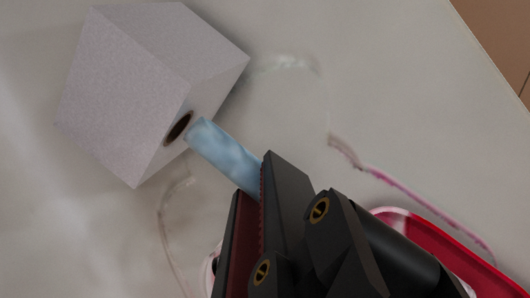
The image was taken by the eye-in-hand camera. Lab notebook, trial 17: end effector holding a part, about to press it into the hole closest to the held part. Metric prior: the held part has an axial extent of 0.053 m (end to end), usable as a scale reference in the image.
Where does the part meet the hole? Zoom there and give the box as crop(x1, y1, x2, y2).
crop(170, 60, 310, 200)
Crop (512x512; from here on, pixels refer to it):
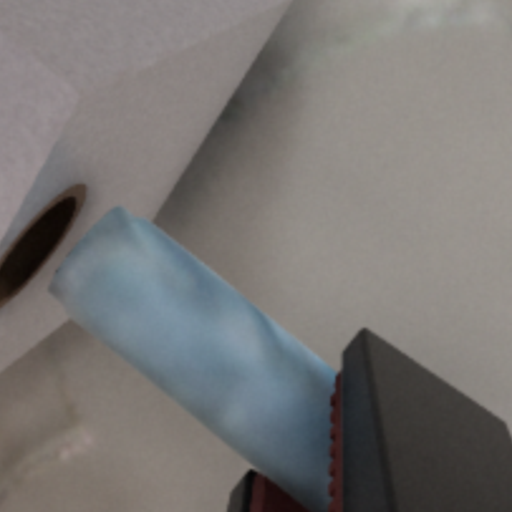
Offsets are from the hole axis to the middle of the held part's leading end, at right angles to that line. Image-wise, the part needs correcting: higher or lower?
Lower
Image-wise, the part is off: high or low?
High
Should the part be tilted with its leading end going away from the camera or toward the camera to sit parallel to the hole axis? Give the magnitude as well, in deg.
0°
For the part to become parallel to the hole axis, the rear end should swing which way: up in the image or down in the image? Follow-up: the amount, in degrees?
0°
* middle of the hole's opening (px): (32, 250)
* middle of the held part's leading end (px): (81, 246)
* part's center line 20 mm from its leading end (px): (207, 348)
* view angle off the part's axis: 79°
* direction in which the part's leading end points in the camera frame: [-0.78, -0.63, -0.01]
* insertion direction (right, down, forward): [-0.78, -0.62, 0.00]
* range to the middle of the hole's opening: 15.5 cm
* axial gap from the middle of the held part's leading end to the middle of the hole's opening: 4.1 mm
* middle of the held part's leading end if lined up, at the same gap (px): (58, 271)
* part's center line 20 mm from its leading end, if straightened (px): (208, 347)
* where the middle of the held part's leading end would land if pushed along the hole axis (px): (55, 226)
